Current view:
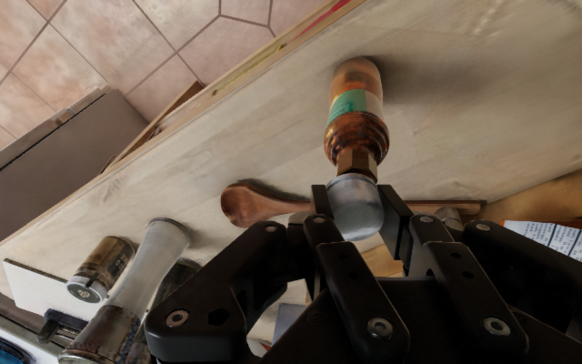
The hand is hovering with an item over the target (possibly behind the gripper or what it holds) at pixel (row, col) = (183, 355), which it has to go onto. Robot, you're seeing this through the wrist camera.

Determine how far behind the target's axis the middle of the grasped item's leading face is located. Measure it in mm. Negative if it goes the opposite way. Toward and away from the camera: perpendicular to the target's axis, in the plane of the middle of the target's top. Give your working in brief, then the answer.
Leading end at [349, 196], target at [355, 183]
Gap along the axis ≈ 15.4 mm
Pushed straight on, it lands at [350, 177]
Its miss has a component of 5.0 px toward the viewer
Scale that way ≈ 1.4 px/mm
Offset = 5.0 / 1.4 = 3.6 mm
Answer: -3.6
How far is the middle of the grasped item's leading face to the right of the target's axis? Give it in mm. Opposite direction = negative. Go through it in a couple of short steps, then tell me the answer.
Leading end at [349, 196], target at [355, 183]
Gap along the axis ≈ 15.4 mm
Pushed straight on, it lands at [350, 177]
Its miss has a component of 5.7 px to the left
Scale that way ≈ 1.82 px/mm
Offset = 5.7 / 1.82 = 3.1 mm
Answer: -3.1
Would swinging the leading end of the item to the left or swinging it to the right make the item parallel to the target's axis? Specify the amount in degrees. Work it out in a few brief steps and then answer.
Leading end at [349, 196]
20 mm back along its center line: [356, 222]
If it were straight, that would be at [348, 223]
The difference has a component of 7.4 px to the right
At about 2.15 px/mm, that's 7.4 / 2.15 = 3.4 mm
Its tail end leans asin(3.4 / 20) = 10° that way, so its leading end points to the left
Answer: 10 degrees right
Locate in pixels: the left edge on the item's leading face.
[321, 198]
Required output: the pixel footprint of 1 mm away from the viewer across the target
1.4
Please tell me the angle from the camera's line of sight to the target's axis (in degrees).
39
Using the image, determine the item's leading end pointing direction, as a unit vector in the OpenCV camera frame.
[-0.01, -0.59, 0.81]
